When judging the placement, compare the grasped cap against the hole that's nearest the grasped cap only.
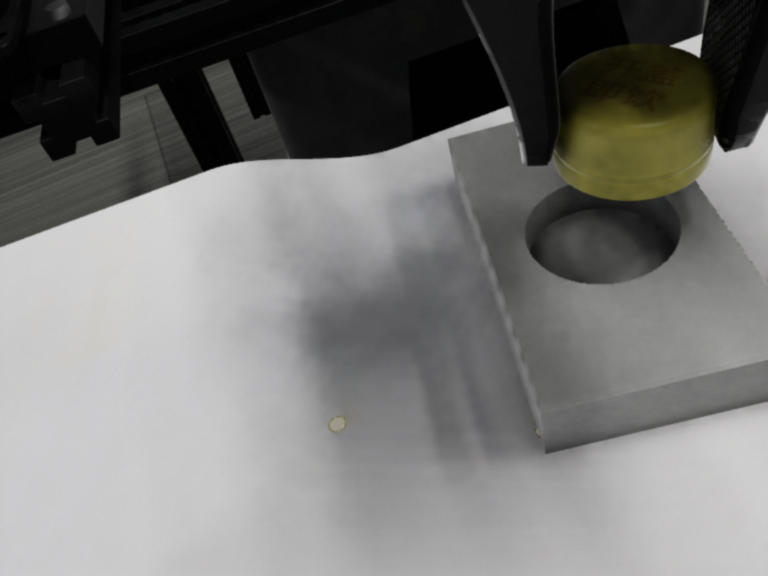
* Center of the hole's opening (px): [600, 228]
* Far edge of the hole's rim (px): [601, 178]
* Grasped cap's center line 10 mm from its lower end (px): [631, 110]
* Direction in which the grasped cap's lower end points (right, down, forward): [0.20, 0.67, 0.71]
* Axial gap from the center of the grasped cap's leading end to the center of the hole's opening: 21.1 mm
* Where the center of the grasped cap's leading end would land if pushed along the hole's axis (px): [628, 225]
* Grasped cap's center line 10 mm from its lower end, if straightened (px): [630, 111]
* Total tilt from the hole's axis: 1°
